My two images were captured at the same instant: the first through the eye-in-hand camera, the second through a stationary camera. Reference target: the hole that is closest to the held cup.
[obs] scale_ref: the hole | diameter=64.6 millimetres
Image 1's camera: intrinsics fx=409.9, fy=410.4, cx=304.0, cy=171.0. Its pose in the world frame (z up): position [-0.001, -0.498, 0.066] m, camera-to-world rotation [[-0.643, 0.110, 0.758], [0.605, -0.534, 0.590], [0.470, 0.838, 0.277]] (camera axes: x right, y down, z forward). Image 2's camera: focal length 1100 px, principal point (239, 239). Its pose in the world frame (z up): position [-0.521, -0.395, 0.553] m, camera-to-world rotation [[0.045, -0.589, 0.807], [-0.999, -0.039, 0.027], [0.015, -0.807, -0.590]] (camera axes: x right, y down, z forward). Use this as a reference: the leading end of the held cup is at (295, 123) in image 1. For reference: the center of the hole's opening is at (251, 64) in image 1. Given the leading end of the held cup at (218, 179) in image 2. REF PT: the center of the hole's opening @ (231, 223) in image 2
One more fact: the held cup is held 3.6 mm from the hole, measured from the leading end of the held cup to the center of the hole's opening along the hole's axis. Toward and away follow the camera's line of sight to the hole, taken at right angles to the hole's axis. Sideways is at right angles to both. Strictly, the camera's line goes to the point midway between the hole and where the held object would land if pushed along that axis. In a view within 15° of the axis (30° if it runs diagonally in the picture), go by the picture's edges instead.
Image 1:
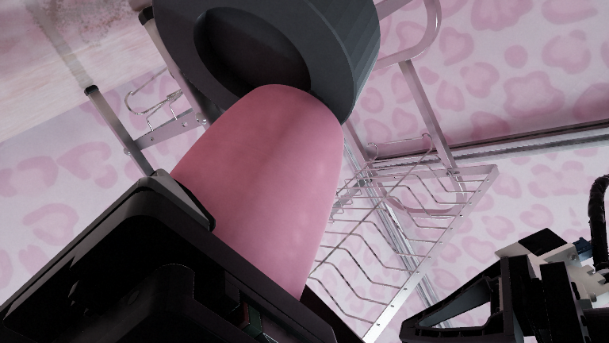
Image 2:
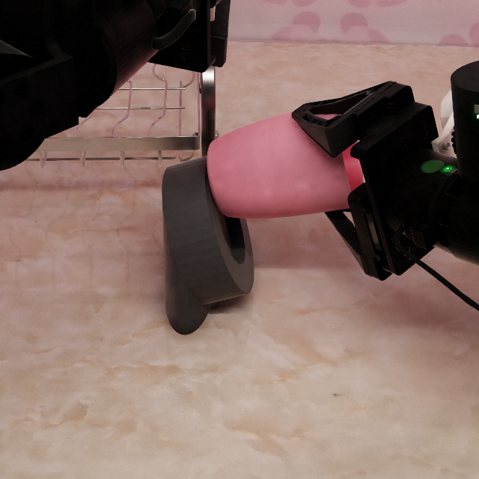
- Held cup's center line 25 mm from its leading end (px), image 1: (276, 157)
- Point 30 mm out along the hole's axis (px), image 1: (221, 108)
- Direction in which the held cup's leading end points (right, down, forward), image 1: [0.38, -0.76, 0.53]
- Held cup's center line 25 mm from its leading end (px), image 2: (250, 173)
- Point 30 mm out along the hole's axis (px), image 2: (268, 214)
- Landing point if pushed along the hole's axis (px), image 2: (213, 180)
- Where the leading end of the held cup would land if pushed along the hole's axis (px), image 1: (297, 118)
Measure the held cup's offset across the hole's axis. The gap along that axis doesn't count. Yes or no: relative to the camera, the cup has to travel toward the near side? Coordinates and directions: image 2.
No
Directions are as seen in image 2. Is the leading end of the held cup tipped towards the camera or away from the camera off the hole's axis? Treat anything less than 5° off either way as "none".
none
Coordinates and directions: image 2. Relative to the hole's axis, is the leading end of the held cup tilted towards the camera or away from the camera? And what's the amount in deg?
3° away
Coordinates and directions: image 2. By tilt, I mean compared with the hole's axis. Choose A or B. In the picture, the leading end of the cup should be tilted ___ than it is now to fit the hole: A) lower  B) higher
A
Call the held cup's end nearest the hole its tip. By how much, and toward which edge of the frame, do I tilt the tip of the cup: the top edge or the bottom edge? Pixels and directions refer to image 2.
4° toward the bottom edge
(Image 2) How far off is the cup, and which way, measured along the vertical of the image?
35.1 mm toward the top
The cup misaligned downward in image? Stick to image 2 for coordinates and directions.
No
